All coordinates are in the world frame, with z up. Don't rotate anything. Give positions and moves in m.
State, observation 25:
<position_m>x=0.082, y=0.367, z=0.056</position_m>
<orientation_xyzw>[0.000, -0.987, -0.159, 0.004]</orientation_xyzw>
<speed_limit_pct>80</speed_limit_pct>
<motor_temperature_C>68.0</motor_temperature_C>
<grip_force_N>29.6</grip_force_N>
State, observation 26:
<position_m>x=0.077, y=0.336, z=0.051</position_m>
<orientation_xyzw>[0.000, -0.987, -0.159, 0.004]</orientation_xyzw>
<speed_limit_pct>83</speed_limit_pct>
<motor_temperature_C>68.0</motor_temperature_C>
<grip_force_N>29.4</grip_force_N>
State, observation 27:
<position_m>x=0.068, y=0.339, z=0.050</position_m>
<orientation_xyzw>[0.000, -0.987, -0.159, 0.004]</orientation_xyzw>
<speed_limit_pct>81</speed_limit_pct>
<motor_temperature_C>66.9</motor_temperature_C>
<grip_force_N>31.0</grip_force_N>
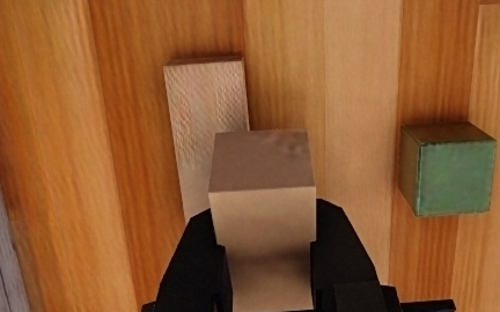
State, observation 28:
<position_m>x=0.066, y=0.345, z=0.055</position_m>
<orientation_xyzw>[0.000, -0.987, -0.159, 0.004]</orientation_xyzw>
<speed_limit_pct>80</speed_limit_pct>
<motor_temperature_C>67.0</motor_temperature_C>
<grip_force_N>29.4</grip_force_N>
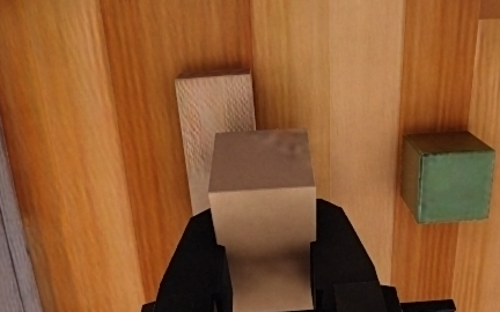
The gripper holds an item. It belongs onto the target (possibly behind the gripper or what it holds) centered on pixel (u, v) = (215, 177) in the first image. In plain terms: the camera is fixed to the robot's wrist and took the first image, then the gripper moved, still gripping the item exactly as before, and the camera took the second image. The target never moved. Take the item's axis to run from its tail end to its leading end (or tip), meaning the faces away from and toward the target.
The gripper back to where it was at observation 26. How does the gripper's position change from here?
x=0.011, y=-0.009, z=-0.004
